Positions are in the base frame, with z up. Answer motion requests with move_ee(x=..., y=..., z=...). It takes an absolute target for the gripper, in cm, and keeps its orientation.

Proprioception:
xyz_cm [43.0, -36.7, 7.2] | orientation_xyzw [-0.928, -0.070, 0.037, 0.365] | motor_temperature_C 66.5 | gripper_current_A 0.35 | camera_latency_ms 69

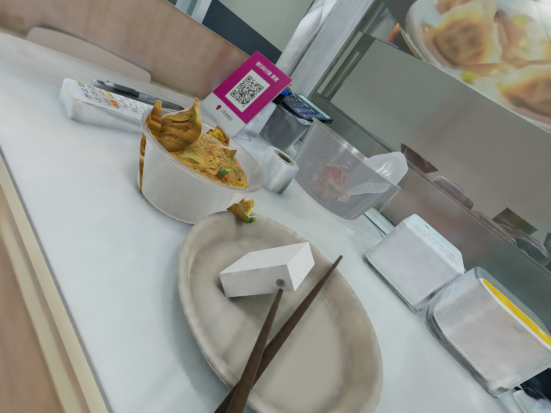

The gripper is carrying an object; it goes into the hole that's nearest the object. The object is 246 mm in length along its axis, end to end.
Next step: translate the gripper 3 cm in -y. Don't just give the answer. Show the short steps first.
Now at [43.0, -36.7, 7.2]
Move by [0.0, -3.0, 0.0]
x: 43.0 + 0.0 = 43.0
y: -36.7 - 3.0 = -39.7
z: 7.2 + 0.0 = 7.2
So: move_ee(x=43.0, y=-39.7, z=7.2)
